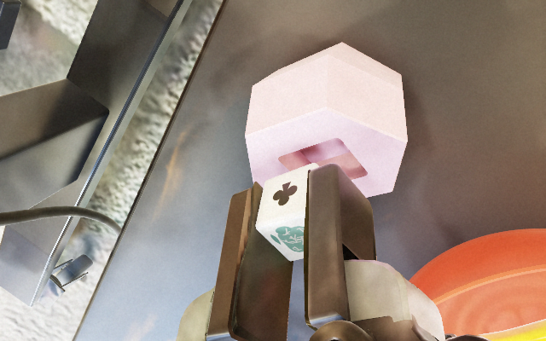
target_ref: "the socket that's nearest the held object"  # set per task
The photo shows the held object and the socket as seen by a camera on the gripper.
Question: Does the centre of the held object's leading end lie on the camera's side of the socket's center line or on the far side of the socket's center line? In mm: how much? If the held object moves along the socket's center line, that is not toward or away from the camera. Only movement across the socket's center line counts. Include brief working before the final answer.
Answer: Leading end at (305, 189), socket at (323, 166)
Gap along the axis ≈ 6.2 mm
Pushed straight in, it lands at (306, 169)
Its miss has a component of 3.6 px away from the camera
Scale that way ≈ 2.13 px/mm
Offset = 3.6 / 2.13 = 1.7 mm
Final answer: 1.7 mm to the far side

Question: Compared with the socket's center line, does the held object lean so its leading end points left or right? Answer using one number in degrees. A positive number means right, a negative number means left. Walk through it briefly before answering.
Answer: Leading end at (305, 189)
10 mm back along its center line: (301, 219)
If it were straight, that would be at (303, 223)
The difference has a component of 2.5 px left
At about 4.07 px/mm, that's 2.5 / 4.07 = 0.6 mm
Its back end leans asin(0.6 / 10) = 3° that way, so its leading end points right
Final answer: 3

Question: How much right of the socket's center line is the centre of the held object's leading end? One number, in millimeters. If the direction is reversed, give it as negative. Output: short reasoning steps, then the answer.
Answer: Leading end at (305, 189), socket at (323, 166)
Gap along the axis ≈ 6.2 mm
Pushed straight in, it lands at (306, 169)
Its miss has a component of 16.5 px left
Scale that way ≈ 3.79 px/mm
Offset = 16.5 / 3.79 = 4.4 mm
Final answer: -4.4

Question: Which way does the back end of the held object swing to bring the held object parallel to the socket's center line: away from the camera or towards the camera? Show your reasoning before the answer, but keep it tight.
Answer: If it were straight, the held object would be seen about 58° from end-on
It's seen about 49° from end-on
Its back end leans 58 - 49 = 9° towards the camera, so its leading end points away from the camera
Final answer: away
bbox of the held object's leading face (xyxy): [262, 159, 348, 214]
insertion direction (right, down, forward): [0.09, -0.83, 0.55]
